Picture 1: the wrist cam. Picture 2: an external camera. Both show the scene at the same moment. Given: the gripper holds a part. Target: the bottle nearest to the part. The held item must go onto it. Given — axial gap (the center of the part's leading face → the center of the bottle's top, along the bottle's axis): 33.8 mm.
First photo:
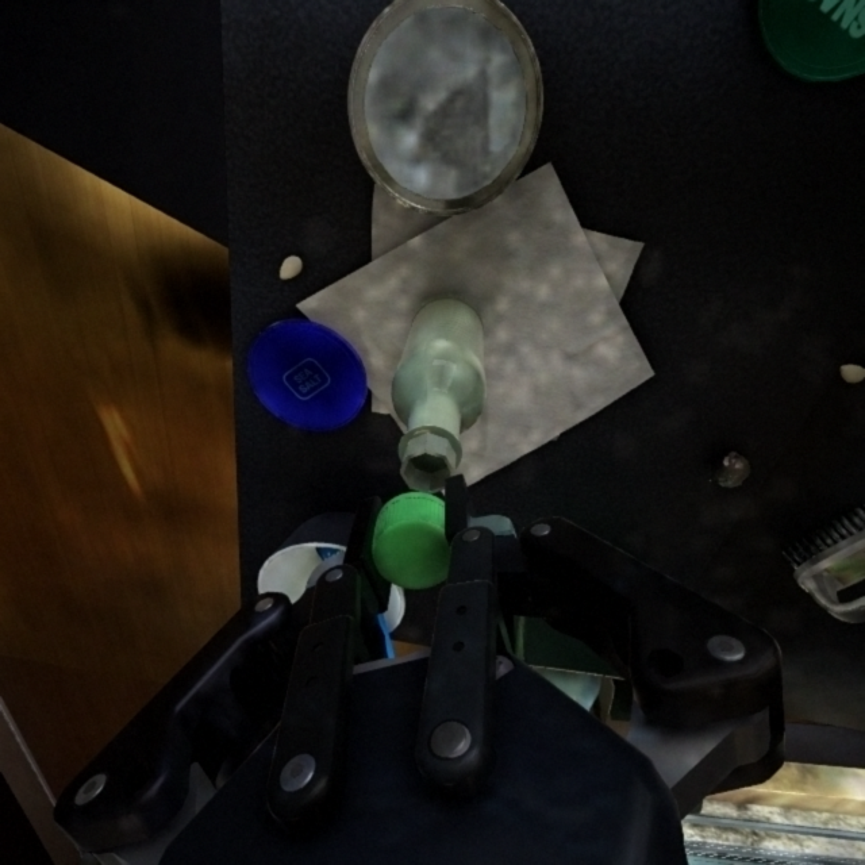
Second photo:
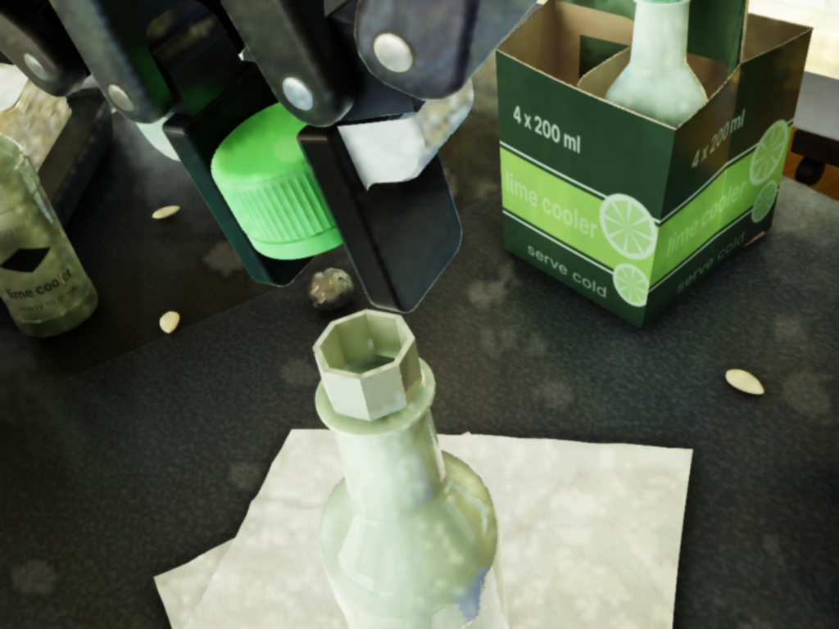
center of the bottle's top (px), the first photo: (427, 472)
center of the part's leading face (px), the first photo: (416, 527)
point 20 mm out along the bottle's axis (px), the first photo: (421, 506)
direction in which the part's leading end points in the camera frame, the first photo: [-0.01, -0.37, 0.93]
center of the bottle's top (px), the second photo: (362, 342)
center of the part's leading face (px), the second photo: (319, 209)
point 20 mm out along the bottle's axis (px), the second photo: (345, 264)
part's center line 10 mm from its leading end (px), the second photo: (295, 162)
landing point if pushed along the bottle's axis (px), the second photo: (353, 349)
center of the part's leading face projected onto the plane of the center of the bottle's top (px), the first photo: (426, 466)
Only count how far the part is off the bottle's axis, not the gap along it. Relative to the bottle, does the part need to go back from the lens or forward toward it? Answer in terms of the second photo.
Back from the lens, 1.5 mm.
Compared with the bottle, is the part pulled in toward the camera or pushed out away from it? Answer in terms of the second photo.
Pulled in
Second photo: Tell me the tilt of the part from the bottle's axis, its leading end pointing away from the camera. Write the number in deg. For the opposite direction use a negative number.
0.0
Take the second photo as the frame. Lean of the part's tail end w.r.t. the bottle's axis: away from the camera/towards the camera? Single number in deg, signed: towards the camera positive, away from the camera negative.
0.0
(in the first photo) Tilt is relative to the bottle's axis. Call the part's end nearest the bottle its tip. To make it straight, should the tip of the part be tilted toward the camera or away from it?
The tip should be tilted 10.9° toward the camera.
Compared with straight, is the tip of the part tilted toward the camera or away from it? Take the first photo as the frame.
The tip is tilted 10.9° away from the camera.
